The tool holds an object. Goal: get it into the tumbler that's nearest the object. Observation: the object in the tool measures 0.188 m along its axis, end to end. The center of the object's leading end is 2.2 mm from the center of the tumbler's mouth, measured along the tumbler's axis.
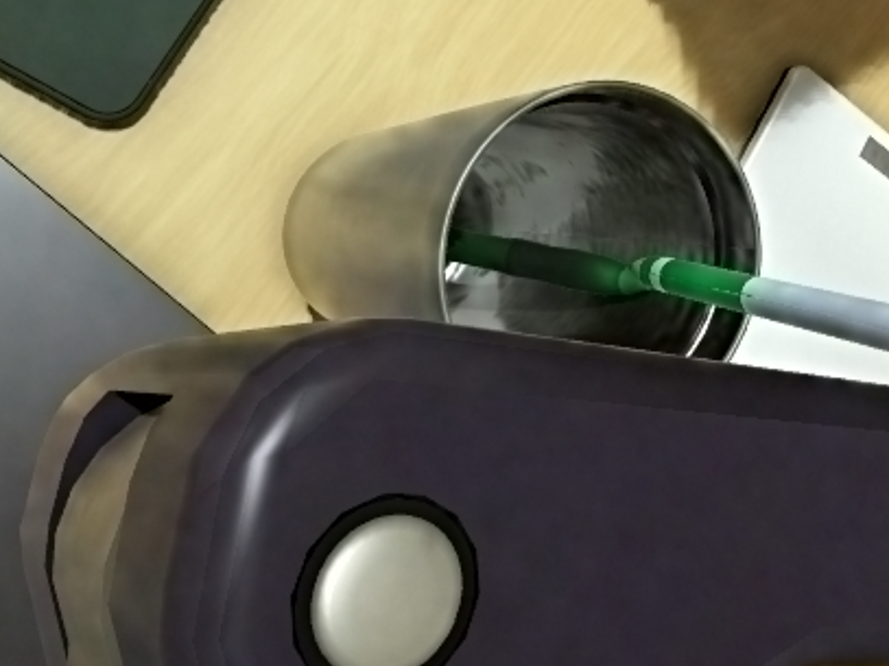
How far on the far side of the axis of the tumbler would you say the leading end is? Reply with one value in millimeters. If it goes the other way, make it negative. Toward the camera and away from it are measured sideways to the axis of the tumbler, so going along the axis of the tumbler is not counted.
3.9

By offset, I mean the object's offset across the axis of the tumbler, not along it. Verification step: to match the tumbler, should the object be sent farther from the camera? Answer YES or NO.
NO

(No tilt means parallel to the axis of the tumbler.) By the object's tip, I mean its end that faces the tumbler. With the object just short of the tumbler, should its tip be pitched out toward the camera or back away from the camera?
Out toward the camera

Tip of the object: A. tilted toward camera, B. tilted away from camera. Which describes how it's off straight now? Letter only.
B

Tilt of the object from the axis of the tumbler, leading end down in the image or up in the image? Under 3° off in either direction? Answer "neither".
neither

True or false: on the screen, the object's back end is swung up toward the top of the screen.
False

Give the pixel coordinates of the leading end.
(631, 266)

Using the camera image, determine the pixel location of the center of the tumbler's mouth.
(612, 259)

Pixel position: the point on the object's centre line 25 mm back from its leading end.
(681, 278)

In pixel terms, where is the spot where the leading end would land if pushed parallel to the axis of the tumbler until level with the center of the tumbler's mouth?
(627, 265)
